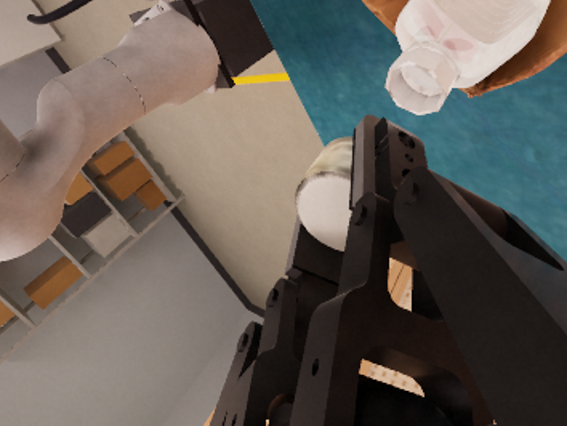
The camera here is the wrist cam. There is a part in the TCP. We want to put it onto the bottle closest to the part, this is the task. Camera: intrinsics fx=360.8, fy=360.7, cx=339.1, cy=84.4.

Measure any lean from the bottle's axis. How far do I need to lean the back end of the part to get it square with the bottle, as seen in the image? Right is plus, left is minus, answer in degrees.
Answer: -4°
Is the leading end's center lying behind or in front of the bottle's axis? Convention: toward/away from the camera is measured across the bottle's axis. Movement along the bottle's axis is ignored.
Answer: behind
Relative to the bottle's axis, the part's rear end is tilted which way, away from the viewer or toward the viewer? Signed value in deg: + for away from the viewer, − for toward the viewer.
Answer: -18
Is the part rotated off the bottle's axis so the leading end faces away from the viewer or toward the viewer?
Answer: away
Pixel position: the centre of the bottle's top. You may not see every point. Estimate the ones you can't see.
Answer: (413, 89)
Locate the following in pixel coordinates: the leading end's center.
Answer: (358, 176)
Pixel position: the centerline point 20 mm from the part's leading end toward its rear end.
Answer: (338, 211)
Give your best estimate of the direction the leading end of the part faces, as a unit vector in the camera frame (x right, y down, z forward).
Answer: [0.35, -0.34, 0.87]
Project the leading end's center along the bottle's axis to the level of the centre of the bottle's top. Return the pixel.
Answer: (402, 113)
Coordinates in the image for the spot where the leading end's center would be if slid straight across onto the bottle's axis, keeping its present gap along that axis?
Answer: (368, 152)
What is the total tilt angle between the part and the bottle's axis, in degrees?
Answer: 18°
